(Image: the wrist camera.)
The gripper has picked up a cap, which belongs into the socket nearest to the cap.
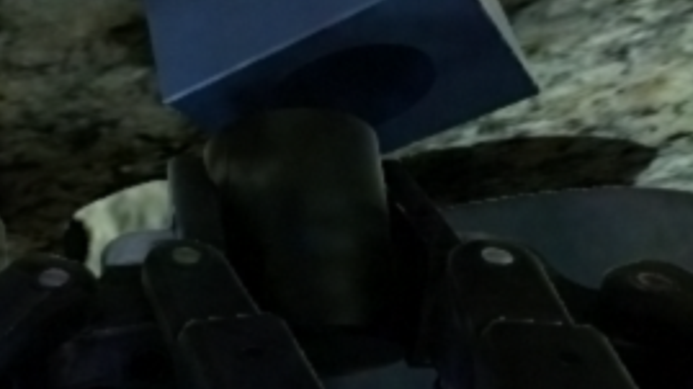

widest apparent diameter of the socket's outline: 177 px
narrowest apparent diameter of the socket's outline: 83 px
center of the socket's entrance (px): (349, 94)

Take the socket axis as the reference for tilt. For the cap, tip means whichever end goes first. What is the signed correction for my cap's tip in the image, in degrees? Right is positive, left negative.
-8°

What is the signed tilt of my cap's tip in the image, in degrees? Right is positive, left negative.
8°

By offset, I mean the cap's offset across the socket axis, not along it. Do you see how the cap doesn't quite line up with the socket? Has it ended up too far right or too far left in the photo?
It's ended up too far left.

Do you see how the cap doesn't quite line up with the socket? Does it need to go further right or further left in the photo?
It needs to go further right.
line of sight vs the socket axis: 61°
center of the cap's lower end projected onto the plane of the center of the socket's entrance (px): (279, 113)
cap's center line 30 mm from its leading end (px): (306, 312)
